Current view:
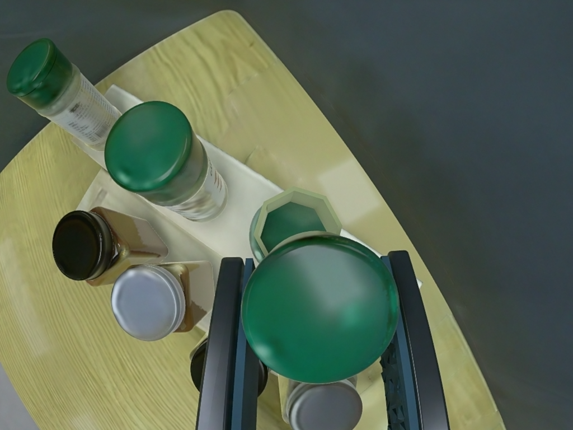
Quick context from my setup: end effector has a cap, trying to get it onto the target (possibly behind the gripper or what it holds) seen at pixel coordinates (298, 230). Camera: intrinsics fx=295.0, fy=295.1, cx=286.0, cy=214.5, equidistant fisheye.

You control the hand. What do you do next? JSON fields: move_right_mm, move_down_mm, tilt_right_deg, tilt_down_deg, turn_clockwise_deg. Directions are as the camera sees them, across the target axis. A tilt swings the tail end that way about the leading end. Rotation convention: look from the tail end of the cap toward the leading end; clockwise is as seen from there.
{"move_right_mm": -4.0, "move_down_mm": -18.2, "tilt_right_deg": 5, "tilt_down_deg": -8, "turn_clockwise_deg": 0}

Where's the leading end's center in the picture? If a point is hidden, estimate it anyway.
(316, 290)

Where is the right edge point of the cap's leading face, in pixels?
(374, 289)

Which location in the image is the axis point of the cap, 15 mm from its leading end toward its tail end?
(319, 306)

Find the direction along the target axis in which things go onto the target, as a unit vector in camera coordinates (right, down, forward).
[-0.05, 0.14, 0.99]

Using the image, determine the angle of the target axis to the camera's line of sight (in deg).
7

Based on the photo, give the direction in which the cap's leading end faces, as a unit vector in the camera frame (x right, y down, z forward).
[0.04, 0.00, 1.00]

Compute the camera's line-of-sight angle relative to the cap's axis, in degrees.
15

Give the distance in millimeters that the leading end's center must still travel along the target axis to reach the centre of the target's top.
Hard to tell when looking along the axis: about 4 to 15 mm. A side view would settle it.

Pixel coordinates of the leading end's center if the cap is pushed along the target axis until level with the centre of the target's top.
(311, 286)
